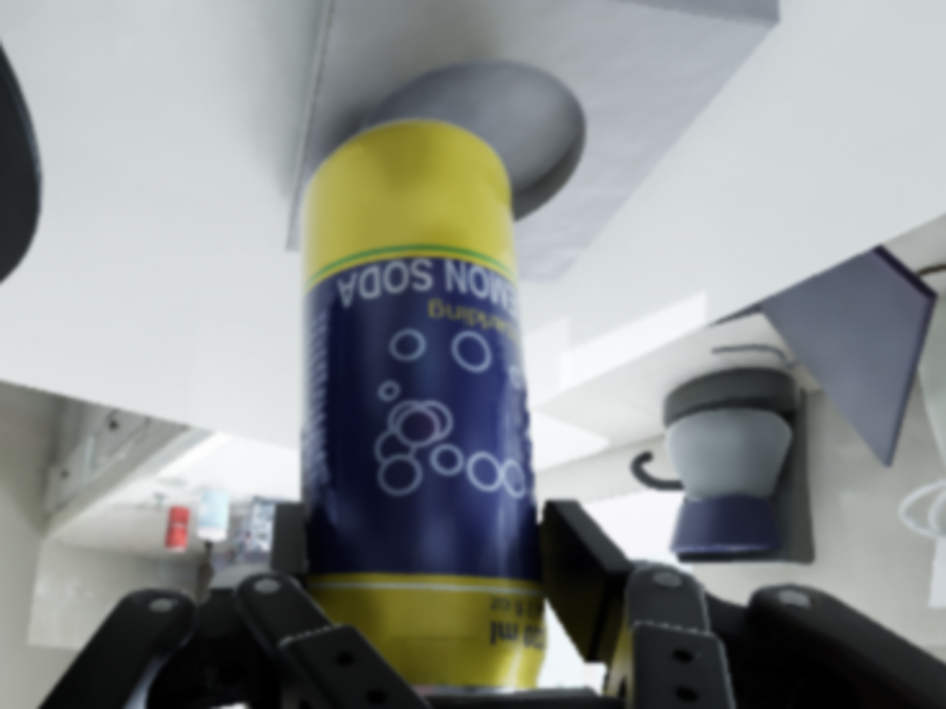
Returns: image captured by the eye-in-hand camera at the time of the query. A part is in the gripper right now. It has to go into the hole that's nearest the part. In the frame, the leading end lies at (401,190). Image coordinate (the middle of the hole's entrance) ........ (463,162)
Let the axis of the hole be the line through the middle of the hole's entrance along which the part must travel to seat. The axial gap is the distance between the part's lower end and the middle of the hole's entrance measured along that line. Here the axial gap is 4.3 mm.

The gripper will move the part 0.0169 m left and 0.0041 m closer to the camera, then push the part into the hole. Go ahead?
No. That move goes the wrong way. Tilt the part's rear end 4° left, pivoting on its leading end. Shift the part 0.0169 m right and 0.0041 m closer to the camera. Then guide it straight in.
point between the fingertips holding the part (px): (416,532)
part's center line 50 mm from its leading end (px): (407,345)
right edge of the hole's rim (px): (583,151)
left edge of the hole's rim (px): (350,171)
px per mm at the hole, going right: 3.7
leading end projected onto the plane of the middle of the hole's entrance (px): (402,178)
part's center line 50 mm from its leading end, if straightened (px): (395,348)
